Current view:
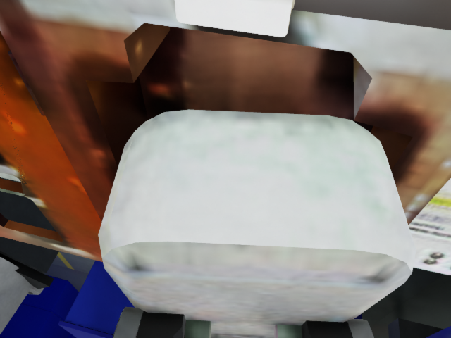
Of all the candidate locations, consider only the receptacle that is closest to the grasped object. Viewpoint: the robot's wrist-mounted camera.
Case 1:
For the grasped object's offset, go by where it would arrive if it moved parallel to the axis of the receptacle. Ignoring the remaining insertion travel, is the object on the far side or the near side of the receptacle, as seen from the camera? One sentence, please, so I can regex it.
It is on the near side.
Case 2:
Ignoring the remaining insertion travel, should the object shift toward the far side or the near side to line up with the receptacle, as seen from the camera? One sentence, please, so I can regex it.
It should shift toward the far side.
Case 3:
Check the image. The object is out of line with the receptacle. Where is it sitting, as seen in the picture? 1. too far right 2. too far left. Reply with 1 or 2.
1
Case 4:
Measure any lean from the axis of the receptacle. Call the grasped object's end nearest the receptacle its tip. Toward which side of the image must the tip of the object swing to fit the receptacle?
Right
